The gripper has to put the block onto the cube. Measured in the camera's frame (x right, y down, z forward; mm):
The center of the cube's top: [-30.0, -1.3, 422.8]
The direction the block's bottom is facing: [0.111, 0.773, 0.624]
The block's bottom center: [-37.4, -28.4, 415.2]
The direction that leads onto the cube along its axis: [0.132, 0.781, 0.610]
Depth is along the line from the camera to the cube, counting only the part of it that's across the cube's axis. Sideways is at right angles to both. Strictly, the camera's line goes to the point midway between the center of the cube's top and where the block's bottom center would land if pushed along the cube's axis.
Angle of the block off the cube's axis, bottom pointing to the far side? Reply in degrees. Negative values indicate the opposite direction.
1

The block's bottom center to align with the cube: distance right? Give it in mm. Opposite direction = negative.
1.7

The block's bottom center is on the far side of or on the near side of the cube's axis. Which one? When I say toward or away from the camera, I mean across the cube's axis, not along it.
far side

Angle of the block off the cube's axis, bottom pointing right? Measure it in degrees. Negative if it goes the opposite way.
-1
